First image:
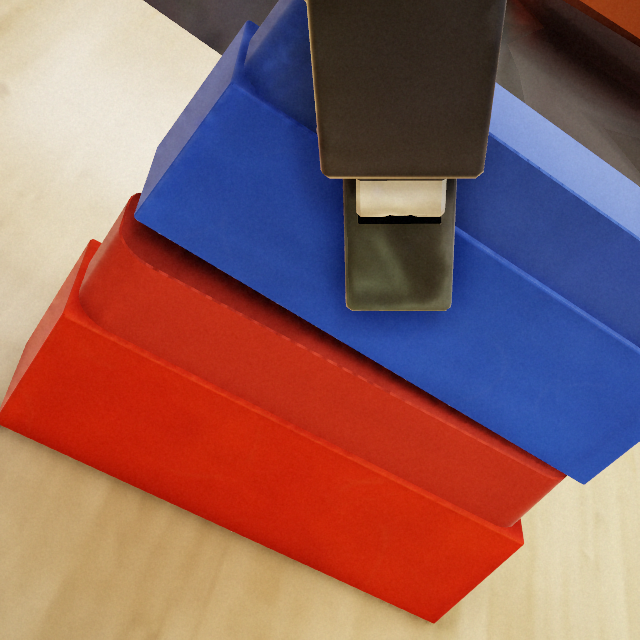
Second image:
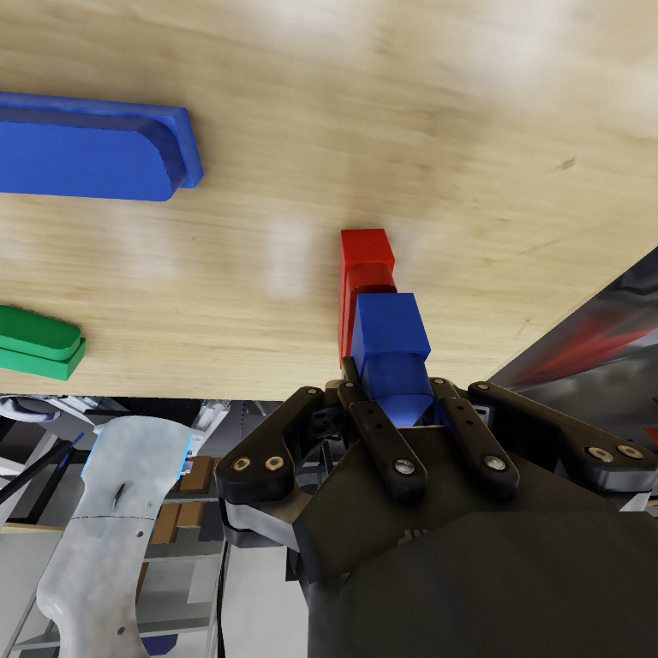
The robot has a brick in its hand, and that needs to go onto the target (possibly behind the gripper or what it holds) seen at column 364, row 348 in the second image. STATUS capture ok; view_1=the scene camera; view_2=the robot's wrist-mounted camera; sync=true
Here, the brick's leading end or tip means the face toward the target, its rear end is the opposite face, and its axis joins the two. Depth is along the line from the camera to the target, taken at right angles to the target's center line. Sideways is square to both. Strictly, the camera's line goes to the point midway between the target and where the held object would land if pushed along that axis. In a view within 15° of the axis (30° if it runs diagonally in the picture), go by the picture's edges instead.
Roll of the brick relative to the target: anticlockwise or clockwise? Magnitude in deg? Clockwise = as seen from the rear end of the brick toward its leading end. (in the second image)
0°
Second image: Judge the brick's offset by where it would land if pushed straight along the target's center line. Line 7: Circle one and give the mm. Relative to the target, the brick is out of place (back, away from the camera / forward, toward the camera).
Back, away from the camera, 3.1 mm
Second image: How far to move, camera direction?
3.1 mm toward the camera.
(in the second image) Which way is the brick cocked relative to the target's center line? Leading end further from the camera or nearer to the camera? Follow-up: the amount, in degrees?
2° nearer
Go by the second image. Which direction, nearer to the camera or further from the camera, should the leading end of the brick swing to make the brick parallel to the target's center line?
Further
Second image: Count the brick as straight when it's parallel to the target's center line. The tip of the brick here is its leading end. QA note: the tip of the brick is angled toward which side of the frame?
Right
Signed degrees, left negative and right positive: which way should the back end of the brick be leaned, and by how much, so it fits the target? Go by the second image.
+2°
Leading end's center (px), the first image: (377,321)
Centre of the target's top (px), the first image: (361,339)
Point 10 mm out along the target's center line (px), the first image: (385,310)
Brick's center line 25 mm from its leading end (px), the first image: (445,250)
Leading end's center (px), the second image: (371,353)
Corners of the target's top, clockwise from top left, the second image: (350,284), (401,283), (373,386), (342,387)
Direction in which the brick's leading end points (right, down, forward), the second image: [-0.02, -0.79, 0.61]
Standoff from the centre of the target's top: 3.7 mm
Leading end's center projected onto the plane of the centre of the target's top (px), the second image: (370,349)
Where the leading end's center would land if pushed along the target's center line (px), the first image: (368,331)
